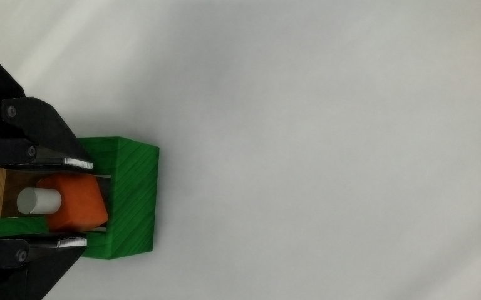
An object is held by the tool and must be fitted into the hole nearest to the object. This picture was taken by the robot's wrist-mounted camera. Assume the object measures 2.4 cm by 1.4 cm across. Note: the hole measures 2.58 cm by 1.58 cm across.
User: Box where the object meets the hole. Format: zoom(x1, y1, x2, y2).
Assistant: zoom(0, 150, 130, 280)
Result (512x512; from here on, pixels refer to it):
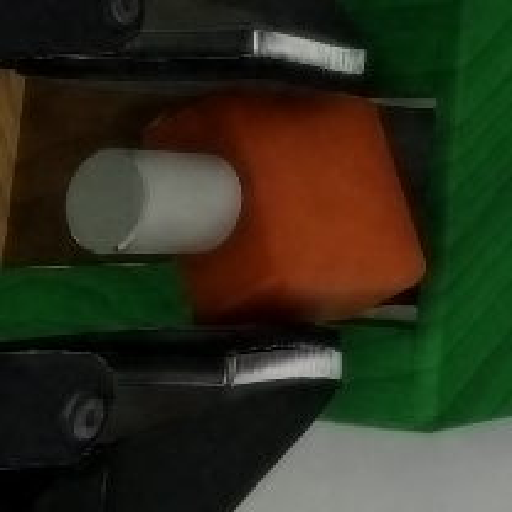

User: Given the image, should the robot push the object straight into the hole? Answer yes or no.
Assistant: No. Tilt the object's rear end 3 deg away from the camera, pivoting on its leading end. Turn it 27 deg clockwise, as seen from its rear end. Then push it straight in.

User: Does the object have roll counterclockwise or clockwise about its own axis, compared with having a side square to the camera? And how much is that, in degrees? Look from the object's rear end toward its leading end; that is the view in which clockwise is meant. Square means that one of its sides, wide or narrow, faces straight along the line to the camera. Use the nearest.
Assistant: counterclockwise, 26 deg

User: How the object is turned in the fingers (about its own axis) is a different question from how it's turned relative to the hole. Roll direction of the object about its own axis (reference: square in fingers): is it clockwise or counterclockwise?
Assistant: counterclockwise
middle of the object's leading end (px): [363, 206]
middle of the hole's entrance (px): [366, 206]
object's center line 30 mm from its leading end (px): [156, 201]
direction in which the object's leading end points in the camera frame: [0.30, 0.15, 0.94]
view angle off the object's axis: 39 deg

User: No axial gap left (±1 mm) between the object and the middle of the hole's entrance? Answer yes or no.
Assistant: yes
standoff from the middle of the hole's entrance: 0.06 cm
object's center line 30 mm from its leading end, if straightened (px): [145, 203]
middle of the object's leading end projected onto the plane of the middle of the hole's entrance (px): [367, 206]
